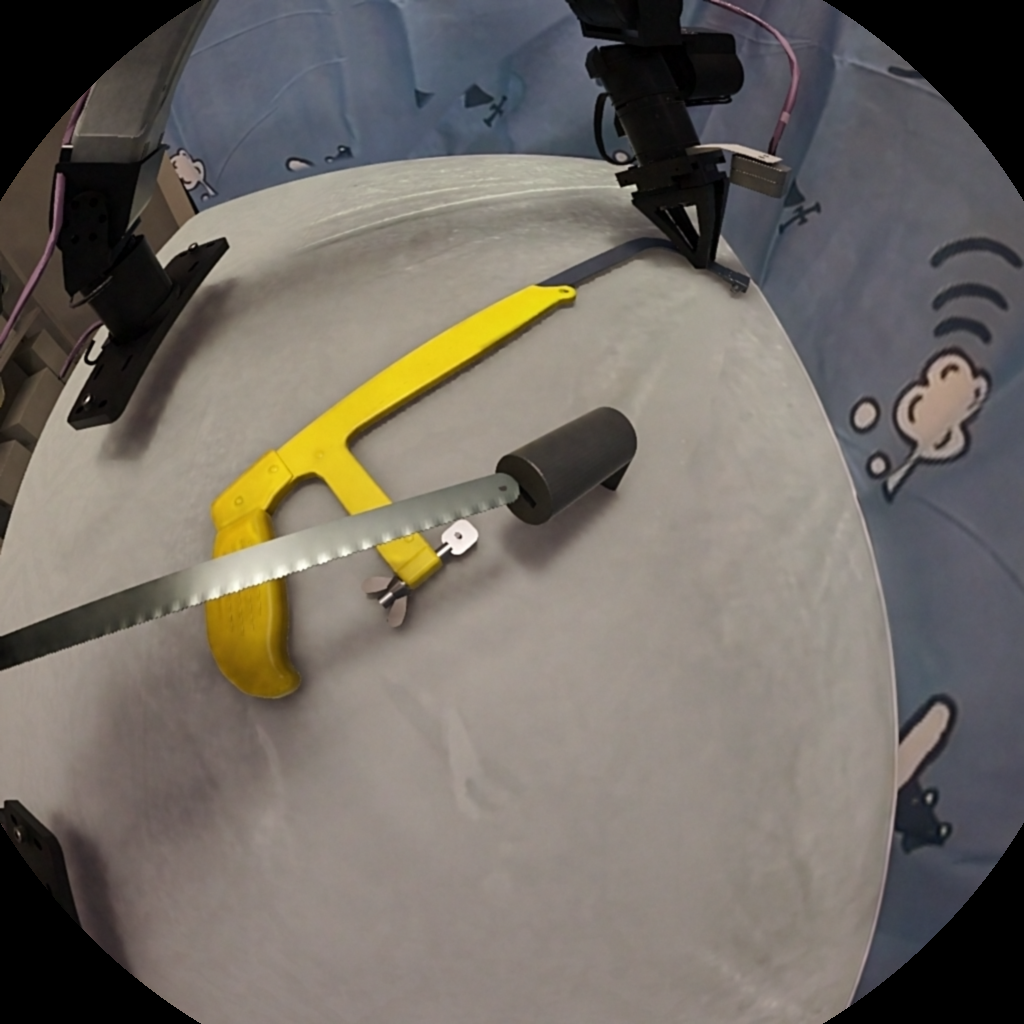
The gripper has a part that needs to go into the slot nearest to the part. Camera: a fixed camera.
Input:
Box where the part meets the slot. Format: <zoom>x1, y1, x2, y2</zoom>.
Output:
<zoom>420, 400, 590, 570</zoom>
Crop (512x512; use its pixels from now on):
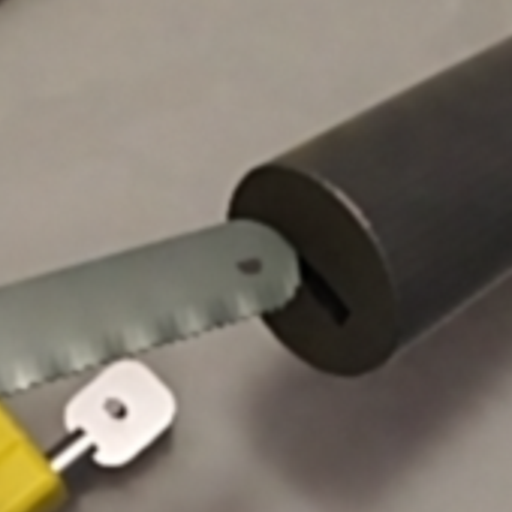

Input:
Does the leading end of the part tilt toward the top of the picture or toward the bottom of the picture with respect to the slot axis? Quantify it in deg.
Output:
down, 12.7°

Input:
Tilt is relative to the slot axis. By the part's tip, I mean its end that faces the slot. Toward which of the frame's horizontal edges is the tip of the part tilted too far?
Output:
Toward the bottom edge

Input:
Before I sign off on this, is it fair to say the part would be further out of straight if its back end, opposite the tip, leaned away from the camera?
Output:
Yes

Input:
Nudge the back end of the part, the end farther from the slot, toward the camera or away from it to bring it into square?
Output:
Toward the camera

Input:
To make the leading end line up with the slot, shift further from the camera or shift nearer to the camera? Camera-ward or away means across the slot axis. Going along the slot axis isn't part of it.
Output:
further

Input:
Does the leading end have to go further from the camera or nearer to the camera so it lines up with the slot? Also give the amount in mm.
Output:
further, 7.6 mm
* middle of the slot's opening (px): (306, 274)
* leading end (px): (294, 252)
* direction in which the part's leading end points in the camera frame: [0.84, -0.28, 0.46]
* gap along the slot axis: 5.4 mm
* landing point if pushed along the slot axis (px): (327, 233)
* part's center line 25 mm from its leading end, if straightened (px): (120, 358)
